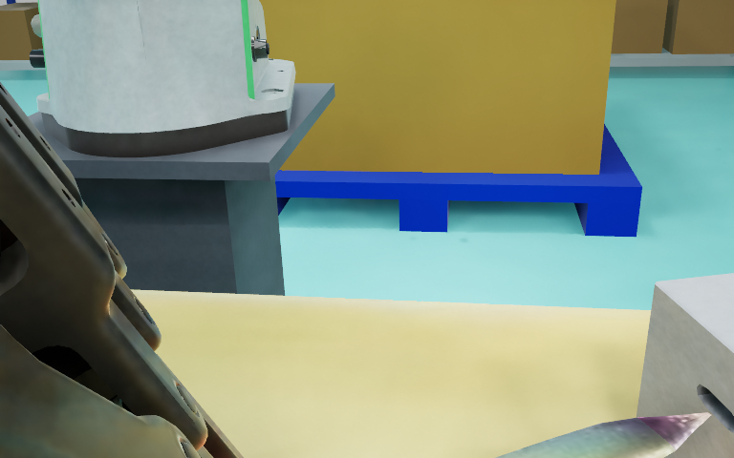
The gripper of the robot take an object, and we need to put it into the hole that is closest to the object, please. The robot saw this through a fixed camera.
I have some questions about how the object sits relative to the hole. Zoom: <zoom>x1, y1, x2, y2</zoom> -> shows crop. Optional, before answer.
<zoom>484, 208, 734, 458</zoom>
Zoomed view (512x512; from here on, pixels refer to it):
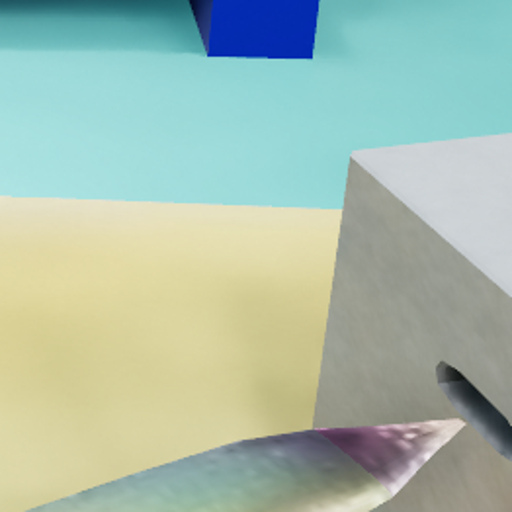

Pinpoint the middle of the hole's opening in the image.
x=478, y=411

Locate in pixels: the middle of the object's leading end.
x=462, y=421

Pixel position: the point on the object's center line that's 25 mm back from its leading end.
x=270, y=490

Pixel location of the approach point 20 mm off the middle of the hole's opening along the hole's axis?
x=300, y=435

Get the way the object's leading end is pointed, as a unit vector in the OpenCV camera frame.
[0.92, -0.19, 0.33]

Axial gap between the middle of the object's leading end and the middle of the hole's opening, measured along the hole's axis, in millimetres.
2 mm

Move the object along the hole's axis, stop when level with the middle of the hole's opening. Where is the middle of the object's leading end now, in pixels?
x=477, y=419

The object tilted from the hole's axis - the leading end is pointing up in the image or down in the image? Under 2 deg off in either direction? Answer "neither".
up

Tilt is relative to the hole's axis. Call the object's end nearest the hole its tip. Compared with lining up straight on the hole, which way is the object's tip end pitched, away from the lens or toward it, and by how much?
Away from the lens, 9°

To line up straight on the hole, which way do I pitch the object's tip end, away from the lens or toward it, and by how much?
Toward the lens, 9°

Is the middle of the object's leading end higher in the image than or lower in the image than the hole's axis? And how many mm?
lower, 1 mm

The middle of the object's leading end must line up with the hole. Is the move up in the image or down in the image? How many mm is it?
up, 1 mm
